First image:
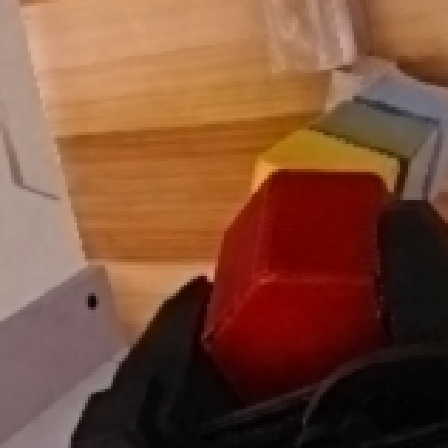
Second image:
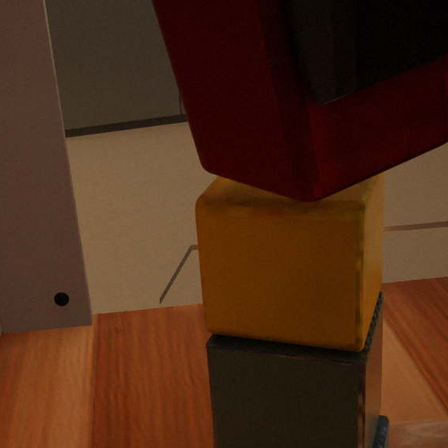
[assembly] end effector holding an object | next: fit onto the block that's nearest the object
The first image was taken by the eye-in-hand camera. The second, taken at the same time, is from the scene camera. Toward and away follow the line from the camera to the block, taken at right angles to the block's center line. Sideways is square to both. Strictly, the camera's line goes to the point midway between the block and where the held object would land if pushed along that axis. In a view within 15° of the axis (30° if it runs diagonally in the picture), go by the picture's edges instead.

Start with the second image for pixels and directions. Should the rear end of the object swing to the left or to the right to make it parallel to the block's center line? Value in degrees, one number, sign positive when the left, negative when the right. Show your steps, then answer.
Leading end at x=319, y=118
10 mm back along its center line: x=311, y=67
If it were straight, that would be at x=319, y=57
The difference has a component of 7.9 px to the left
At about 6.74 px/mm, that's 7.9 / 6.74 = 1.2 mm
Its rear end leans asin(1.2 / 10) = 7° that way, so its leading end points to the right
=> -7
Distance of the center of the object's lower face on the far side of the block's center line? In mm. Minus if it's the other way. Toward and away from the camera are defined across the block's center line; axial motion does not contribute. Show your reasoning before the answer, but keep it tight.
The second image: leading end at x=319, y=118, block at x=291, y=175
The first image: leading end at x=322, y=244, block at x=295, y=232
Let g be the gap along the axis, d the offset away from the second image's camera, and s the offset to the right in the second image
s ≈ 5.0 mm
In the second image it looks 9.2 mm out along the axis: 0.94 g + 0.33 d - 0.01 s = 9.2
In the first image it looks 5.8 mm across the axis (down is positive): -0.75 d - 0.66 s = 5.8
Solving: g = 14.1 mm, d = -12.1 mm
=> -12.1
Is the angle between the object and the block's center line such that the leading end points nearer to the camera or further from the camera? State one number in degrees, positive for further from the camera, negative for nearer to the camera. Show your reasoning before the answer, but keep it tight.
If it were straight, the object would be seen about 75° from end-on
It's seen about 54° from end-on
Its rear end leans 75 - 54 = 21° nearer to the camera, so its leading end points further from the camera
=> +21
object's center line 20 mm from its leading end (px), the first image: x=321, y=296
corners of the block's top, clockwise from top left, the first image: x=254, y=158, x=364, y=197, x=336, y=304, x=233, y=263
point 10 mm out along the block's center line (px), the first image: x=278, y=248
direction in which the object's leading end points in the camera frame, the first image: [0.05, -0.28, 0.96]
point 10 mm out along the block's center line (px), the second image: x=289, y=123
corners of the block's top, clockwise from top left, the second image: x=235, y=152, x=385, y=152, x=363, y=205, x=192, y=199
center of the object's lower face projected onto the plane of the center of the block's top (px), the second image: x=320, y=197
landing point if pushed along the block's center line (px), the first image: x=344, y=221
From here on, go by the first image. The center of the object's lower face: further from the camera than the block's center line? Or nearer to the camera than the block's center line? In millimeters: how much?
11.6 mm nearer
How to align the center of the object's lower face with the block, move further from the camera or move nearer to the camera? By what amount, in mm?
11.6 mm further
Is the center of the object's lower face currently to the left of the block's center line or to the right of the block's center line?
right
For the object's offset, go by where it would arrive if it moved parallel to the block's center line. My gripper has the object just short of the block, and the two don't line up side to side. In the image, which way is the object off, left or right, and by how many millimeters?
Right, 6.1 mm
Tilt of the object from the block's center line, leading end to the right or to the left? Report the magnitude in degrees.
20 deg left
